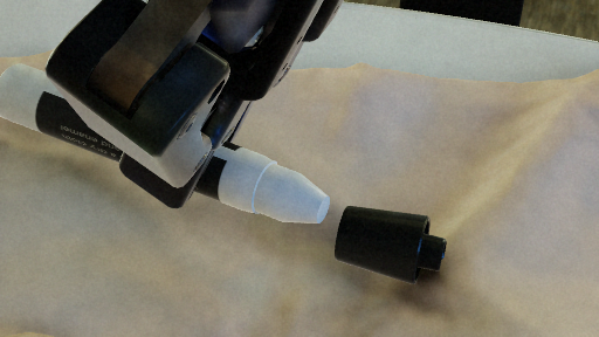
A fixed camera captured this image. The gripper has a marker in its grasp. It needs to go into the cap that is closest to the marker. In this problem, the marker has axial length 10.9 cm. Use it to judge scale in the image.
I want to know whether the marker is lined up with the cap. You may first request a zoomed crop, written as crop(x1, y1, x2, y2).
crop(130, 57, 410, 337)
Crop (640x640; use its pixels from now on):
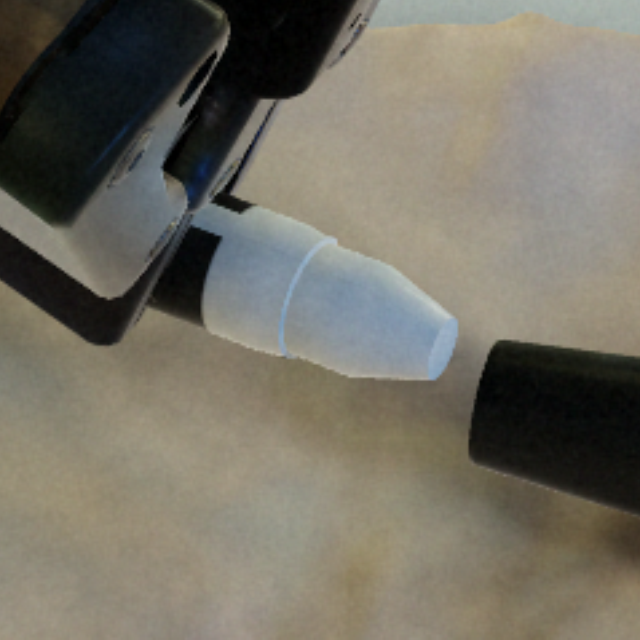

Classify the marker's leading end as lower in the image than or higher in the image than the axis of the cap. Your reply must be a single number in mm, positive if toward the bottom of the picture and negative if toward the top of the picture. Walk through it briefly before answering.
Leading end at [442, 349], cap at [486, 401]
Gap along the axis ≈ 4.9 mm
Pushed straight in, it lands at [482, 357]
Its miss has a component of 42.4 px toward the top of the picture
Scale that way ≈ 8.28 px/mm
Offset = 42.4 / 8.28 = 5.1 mm
Answer: -5.1

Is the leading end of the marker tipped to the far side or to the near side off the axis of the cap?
Near side

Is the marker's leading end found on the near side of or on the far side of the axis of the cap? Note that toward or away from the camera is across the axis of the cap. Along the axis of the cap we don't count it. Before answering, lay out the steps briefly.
Leading end at [442, 349], cap at [486, 401]
Gap along the axis ≈ 4.9 mm
Pushed straight in, it lands at [482, 357]
Its miss has a component of 12.8 px to the near side
Scale that way ≈ 1.47 px/mm
Offset = 12.8 / 1.47 = 8.7 mm
Answer: Near side

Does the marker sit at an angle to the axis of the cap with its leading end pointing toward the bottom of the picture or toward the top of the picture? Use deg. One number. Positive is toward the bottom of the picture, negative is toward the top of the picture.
8
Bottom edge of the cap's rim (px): [473, 460]
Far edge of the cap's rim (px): [496, 403]
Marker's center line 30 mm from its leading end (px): [227, 266]
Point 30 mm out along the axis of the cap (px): [256, 350]
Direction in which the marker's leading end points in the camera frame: [0.88, 0.33, -0.34]
